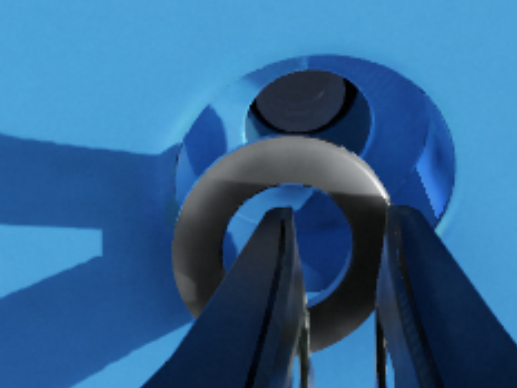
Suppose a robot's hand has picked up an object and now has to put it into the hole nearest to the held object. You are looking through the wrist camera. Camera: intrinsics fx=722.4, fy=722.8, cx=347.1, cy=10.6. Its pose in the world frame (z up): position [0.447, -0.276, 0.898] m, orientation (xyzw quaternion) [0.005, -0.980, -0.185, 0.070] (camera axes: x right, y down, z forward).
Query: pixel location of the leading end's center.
(286, 242)
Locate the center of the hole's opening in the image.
(318, 183)
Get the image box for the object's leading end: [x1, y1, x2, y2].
[173, 132, 394, 349]
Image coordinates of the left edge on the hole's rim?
(176, 204)
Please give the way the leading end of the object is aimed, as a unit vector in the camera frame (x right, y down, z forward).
[-0.16, -0.07, 0.99]
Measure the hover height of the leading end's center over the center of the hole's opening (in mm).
7.2
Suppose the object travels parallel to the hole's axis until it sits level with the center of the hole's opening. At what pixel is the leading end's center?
(284, 209)
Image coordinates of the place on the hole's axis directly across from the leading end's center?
(323, 214)
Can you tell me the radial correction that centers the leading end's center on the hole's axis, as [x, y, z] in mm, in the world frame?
[-4.9, -4.2, 0.0]
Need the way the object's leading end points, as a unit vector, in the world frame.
[0.02, 0.30, -0.95]
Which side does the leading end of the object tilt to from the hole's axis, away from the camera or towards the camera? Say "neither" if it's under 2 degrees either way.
away
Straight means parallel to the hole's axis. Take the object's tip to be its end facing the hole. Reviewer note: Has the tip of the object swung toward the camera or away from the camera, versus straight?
The tip has swung 17° away from the camera.
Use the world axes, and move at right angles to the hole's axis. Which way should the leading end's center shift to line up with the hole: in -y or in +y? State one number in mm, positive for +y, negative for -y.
-4.2
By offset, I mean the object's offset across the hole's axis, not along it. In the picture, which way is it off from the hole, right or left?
left
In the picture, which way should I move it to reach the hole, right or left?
right
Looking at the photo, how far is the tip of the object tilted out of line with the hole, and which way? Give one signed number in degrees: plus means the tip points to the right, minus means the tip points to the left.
-3°
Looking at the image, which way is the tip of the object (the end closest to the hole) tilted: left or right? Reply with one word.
left
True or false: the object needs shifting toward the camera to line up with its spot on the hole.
True
